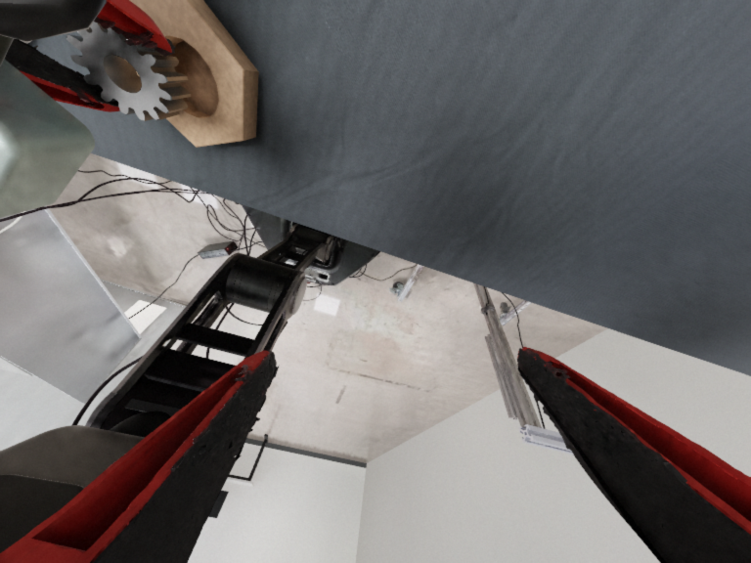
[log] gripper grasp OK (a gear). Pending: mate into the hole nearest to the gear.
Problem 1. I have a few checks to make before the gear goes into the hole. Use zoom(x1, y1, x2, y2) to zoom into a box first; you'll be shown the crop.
zoom(50, 0, 250, 200)
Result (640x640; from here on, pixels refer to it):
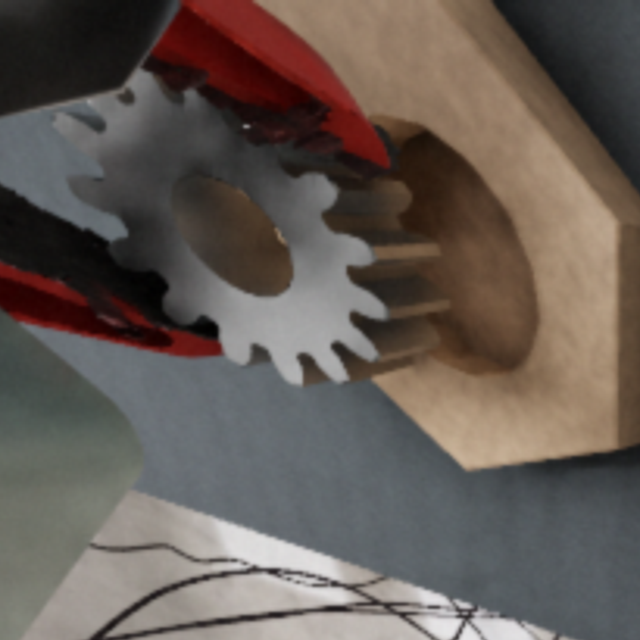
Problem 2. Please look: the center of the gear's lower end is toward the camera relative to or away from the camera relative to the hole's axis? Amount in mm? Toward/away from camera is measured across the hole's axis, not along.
Away, 7 mm
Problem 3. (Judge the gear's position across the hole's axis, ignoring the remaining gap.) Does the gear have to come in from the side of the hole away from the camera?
Yes
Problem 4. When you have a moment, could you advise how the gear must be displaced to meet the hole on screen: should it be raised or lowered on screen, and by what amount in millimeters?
Lowered, 2 mm
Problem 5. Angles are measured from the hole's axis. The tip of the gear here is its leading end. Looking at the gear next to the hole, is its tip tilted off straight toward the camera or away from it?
Its tip is tilted off away from the camera.
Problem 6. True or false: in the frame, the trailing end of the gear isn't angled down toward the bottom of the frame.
False
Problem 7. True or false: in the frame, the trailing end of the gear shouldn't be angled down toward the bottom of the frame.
True
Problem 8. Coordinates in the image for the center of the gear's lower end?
(321, 236)
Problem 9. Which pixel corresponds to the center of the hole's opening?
(438, 257)
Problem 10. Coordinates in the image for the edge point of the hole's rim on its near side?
(530, 264)
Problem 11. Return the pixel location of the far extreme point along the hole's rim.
(347, 251)
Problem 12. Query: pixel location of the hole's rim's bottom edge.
(484, 378)
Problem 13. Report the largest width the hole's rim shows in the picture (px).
295 px
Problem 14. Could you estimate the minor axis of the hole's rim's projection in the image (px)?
157 px
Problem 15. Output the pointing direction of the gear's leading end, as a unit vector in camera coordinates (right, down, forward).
[-0.14, -0.69, 0.71]
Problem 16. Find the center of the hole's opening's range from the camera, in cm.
25.0 cm
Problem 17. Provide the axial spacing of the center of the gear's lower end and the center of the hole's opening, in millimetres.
20 mm
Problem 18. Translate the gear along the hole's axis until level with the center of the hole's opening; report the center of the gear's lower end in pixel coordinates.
(402, 242)
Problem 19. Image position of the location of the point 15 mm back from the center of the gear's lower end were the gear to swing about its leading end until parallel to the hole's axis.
(248, 231)
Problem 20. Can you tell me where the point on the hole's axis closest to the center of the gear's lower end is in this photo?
(361, 253)
